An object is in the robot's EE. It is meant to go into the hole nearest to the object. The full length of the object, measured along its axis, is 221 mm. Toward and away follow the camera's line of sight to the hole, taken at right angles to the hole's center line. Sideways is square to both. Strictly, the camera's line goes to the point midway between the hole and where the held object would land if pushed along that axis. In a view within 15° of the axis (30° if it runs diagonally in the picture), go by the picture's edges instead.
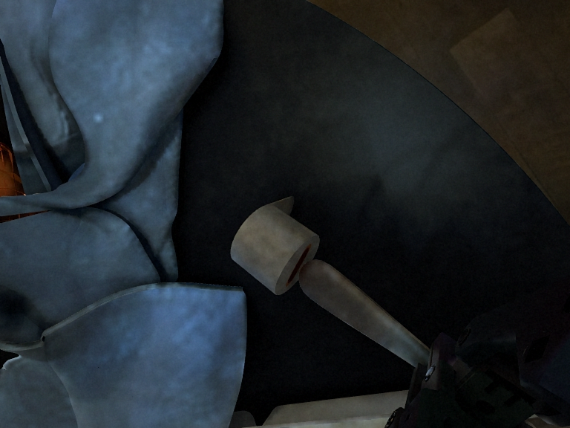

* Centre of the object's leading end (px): (301, 267)
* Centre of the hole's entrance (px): (298, 265)
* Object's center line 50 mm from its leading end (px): (385, 330)
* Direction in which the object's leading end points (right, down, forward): [-0.76, -0.52, 0.40]
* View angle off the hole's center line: 74.3°
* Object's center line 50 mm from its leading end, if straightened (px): (385, 330)
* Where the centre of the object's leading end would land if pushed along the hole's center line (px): (300, 267)
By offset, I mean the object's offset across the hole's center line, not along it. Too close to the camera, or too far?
Too far.
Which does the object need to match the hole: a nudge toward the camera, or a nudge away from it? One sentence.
It needs a nudge toward the camera.
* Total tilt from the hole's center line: 0.7°
